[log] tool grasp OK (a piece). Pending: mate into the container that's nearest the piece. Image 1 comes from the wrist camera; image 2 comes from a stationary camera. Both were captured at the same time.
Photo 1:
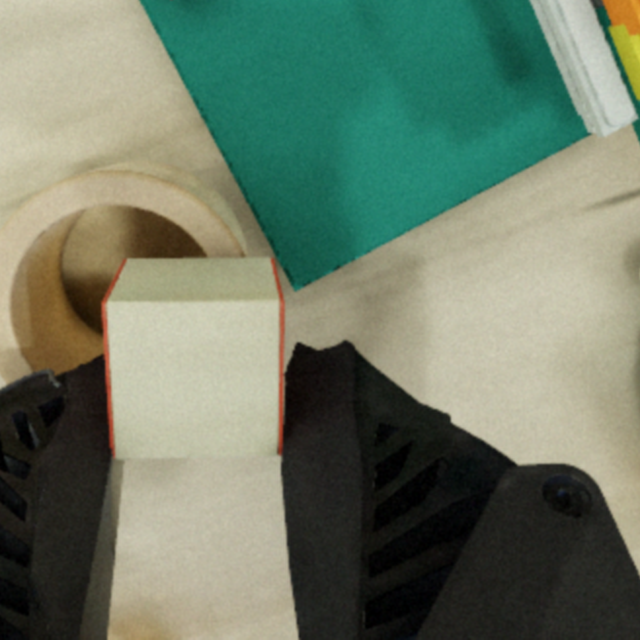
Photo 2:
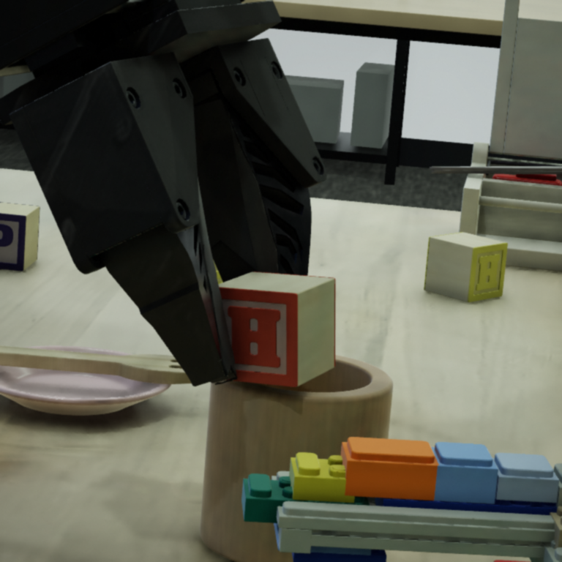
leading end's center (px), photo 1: x=200, y=325
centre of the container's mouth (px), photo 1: x=117, y=311
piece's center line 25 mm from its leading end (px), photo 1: x=196, y=373
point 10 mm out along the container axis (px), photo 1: x=110, y=323
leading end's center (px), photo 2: x=274, y=373
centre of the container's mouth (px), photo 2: x=302, y=372
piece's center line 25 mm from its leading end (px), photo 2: x=274, y=294
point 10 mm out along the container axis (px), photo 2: x=305, y=342
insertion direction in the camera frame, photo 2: [-0.08, 0.97, 0.22]
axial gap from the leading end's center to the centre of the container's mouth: 3 mm
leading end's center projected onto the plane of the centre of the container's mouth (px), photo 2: x=273, y=382
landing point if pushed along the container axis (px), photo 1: x=200, y=321
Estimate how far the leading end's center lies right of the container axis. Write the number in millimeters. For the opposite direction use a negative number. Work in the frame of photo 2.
-9
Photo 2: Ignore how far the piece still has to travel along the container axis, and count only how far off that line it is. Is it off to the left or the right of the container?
left
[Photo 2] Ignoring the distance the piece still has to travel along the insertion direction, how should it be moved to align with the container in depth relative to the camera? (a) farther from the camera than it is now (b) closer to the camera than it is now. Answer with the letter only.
a
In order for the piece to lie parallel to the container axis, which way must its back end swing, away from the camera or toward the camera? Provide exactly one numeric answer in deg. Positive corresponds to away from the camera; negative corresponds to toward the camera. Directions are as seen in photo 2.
-2
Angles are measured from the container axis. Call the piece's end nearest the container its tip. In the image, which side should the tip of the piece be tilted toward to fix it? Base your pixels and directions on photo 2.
Left
